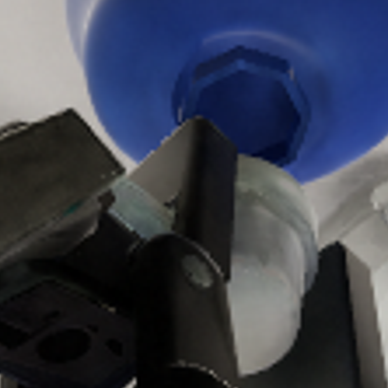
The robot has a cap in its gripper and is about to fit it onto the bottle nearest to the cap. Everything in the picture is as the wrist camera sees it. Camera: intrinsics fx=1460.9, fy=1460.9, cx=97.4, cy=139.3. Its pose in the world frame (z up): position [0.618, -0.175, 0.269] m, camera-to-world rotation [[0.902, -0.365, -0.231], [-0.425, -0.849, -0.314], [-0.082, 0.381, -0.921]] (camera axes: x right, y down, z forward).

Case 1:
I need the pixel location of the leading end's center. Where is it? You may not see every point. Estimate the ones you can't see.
(231, 224)
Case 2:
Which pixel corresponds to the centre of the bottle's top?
(244, 122)
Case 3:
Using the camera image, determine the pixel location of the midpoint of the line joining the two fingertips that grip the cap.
(236, 231)
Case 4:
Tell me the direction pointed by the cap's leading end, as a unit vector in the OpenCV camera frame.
[0.10, -0.50, 0.86]
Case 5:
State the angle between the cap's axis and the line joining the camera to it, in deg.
33°
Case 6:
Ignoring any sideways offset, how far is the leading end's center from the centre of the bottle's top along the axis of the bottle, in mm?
10.7 mm
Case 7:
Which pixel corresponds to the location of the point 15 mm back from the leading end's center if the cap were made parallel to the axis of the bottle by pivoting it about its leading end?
(232, 272)
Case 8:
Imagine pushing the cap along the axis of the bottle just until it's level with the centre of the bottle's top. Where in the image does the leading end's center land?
(231, 194)
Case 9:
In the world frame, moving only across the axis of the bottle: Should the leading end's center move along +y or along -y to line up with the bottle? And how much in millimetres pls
+y, 10.1 mm
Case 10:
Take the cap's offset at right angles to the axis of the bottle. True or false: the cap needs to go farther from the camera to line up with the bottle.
False
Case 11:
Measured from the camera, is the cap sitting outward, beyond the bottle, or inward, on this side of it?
Outward
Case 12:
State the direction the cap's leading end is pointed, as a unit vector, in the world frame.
[0.07, 0.11, -0.99]
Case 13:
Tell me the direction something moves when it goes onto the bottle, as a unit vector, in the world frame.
[0.00, 0.00, -1.00]
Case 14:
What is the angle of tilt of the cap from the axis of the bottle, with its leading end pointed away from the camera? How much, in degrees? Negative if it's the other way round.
-7
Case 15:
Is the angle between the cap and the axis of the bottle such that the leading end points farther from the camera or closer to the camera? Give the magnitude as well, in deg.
Closer, 7°
